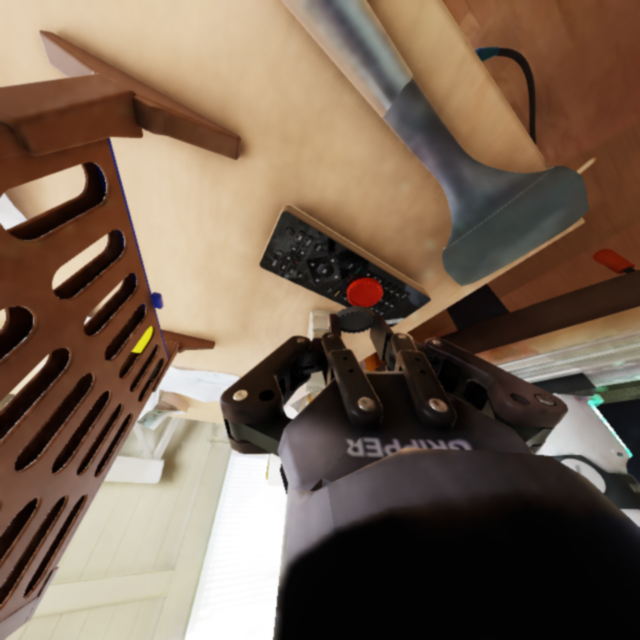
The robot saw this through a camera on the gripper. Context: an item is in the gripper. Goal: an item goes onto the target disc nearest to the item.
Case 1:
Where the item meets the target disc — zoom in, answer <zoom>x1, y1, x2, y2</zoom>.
<zoom>290, 240, 400, 350</zoom>
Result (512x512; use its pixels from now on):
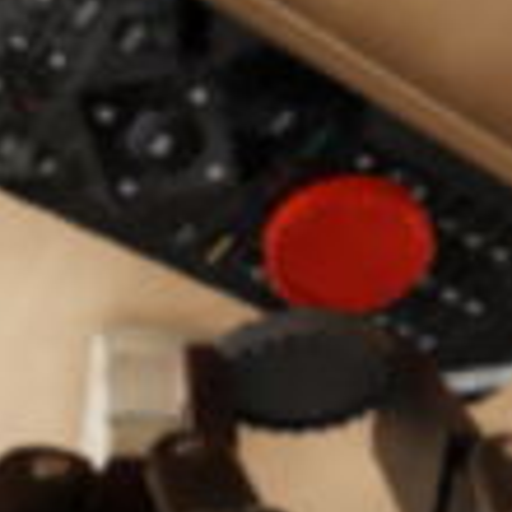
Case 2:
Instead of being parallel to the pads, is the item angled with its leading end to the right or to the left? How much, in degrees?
Hard to tell from this view: somewhere between 11.0° left and 19.0° right. A closer look or another angle would help.
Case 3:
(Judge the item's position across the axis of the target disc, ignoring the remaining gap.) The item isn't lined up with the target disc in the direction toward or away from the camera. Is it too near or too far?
Too near
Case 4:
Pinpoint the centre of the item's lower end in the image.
[299, 360]
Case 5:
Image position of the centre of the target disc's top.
[348, 259]
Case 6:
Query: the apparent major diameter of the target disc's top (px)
170 px
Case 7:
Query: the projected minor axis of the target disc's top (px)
119 px
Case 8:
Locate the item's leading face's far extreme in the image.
[309, 406]
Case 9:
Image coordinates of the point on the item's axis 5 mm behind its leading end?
[301, 383]
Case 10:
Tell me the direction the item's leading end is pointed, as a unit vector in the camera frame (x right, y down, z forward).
[0.01, -0.84, 0.55]
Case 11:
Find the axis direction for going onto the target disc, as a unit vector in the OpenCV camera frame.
[0.02, -0.76, 0.64]
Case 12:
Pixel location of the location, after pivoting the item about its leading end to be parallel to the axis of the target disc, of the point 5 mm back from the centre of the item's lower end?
[302, 381]
